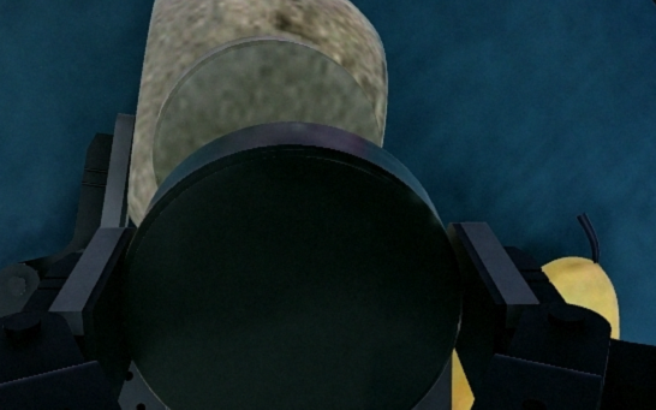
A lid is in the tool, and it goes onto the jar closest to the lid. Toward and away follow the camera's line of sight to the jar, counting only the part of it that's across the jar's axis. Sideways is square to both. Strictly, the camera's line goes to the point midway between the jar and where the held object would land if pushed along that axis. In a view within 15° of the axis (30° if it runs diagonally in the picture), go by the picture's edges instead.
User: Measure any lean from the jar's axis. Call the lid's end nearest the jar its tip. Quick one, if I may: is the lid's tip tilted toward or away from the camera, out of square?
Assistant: Toward
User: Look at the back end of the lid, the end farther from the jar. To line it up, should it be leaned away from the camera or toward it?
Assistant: Toward it
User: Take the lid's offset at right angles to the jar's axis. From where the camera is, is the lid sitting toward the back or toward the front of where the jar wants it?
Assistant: back
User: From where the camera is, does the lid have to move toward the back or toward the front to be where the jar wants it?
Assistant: front
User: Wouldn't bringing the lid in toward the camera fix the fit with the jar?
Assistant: Yes
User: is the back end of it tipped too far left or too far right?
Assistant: left
